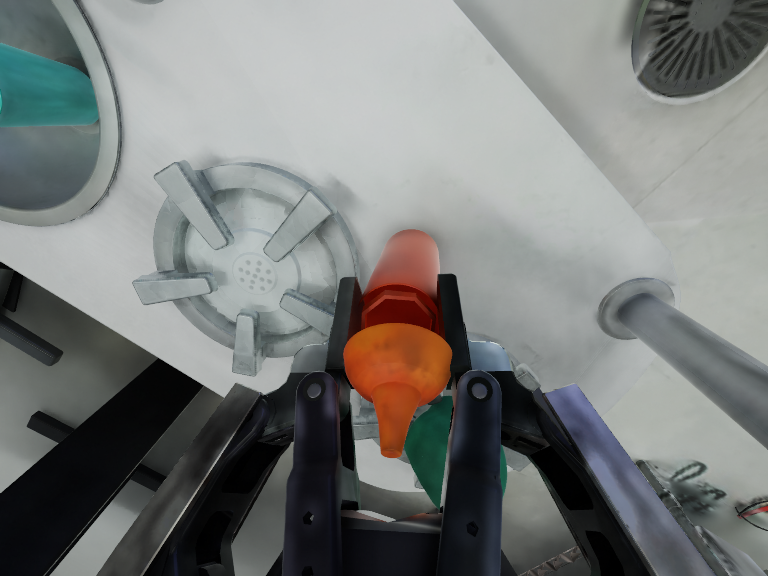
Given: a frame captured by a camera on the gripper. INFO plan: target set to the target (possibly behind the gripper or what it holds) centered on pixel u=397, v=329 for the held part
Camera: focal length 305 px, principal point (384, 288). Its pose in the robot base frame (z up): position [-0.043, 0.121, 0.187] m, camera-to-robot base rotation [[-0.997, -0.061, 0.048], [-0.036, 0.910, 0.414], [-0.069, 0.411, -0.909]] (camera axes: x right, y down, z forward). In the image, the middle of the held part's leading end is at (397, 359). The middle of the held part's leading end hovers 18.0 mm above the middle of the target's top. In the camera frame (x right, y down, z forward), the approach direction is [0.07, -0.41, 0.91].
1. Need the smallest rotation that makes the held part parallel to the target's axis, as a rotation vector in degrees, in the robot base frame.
[16, 2, 0]
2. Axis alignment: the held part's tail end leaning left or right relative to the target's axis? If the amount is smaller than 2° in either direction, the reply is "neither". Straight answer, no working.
neither
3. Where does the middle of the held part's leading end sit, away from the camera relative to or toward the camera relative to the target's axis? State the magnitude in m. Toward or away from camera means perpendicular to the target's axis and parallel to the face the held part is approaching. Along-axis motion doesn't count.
Away, 0.0002 m
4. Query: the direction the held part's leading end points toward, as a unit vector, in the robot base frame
[0.03, -0.27, -0.96]
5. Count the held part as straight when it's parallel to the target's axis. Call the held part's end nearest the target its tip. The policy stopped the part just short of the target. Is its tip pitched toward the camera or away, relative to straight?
Its tip is pitched toward the camera.
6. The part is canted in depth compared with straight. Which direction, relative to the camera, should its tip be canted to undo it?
Away from the camera
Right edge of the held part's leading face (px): (452, 361)
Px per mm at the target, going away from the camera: 2.3
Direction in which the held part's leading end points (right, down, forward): [0.05, -0.64, 0.77]
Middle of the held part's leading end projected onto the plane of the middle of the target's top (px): (399, 329)
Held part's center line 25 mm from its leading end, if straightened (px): (395, 421)
